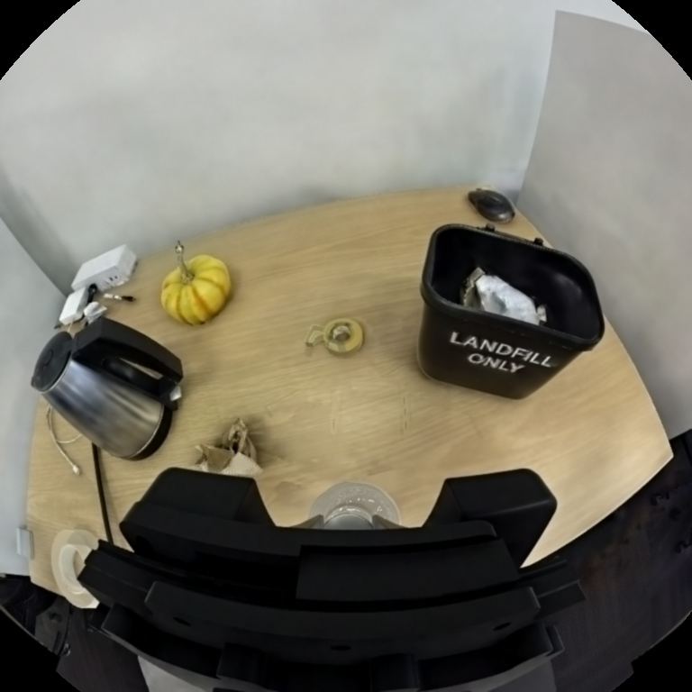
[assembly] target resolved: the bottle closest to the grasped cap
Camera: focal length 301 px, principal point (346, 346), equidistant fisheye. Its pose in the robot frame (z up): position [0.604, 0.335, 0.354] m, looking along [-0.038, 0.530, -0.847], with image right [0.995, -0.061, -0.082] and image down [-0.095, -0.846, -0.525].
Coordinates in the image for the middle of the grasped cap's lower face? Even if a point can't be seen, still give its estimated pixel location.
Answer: (347, 539)
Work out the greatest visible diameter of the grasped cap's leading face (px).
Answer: 57 px
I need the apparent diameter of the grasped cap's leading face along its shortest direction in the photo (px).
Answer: 53 px
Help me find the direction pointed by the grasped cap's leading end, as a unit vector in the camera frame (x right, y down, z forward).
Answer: [0.01, 0.53, 0.85]
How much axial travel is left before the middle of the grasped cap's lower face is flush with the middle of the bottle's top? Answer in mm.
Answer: Hard to tell when looking along the axis: about 0 to 15 mm. A look from the side would help.
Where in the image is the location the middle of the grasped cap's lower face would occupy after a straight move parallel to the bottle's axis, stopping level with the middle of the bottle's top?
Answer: (348, 539)
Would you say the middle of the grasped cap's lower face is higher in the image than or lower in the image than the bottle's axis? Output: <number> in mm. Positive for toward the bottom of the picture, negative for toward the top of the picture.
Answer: +5
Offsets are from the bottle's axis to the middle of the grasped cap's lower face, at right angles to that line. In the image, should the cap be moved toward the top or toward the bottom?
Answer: Top
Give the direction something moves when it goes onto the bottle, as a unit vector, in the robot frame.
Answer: [0.00, 0.00, -1.00]
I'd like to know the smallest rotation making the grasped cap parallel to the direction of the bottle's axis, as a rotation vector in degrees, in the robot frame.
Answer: [0, -4, 0]
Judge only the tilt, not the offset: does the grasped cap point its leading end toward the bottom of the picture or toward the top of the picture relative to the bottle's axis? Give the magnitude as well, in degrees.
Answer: Can't tell exactly from this view: somewhere between 32° up and 13° down. I'd look again from closer, or from another side.
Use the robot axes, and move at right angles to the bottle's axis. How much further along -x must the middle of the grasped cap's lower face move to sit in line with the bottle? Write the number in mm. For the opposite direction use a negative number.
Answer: 0
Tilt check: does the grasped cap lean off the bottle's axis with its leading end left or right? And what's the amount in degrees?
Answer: Unclear from this view: somewhere between 26° left and 20° right. I'd look again from closer, or from another side.
